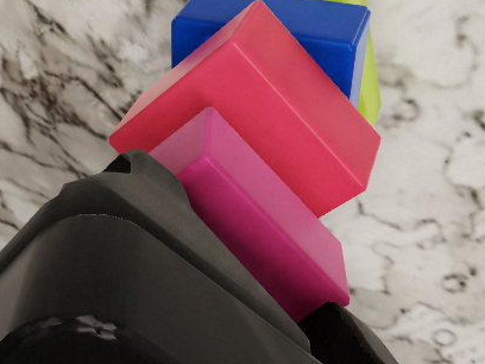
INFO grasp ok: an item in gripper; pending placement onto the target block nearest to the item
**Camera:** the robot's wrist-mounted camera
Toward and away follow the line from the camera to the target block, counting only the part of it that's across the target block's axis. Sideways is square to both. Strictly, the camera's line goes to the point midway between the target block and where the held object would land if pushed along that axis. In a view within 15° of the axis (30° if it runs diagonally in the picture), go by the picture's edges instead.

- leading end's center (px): x=199, y=233
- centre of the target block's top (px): x=231, y=165
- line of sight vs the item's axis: 33 degrees
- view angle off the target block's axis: 36 degrees
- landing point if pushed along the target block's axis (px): x=223, y=189

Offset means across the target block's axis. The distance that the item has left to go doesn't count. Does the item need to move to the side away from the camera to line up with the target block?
No

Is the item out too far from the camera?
Yes

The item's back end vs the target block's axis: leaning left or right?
right

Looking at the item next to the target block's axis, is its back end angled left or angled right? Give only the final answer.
right

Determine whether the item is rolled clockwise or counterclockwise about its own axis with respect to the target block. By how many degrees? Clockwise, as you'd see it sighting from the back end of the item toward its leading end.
3 degrees clockwise

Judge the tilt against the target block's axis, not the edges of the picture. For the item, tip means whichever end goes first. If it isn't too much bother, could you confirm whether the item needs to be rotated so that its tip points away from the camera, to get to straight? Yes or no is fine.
No

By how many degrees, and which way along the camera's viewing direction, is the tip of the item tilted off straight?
10° away from the camera
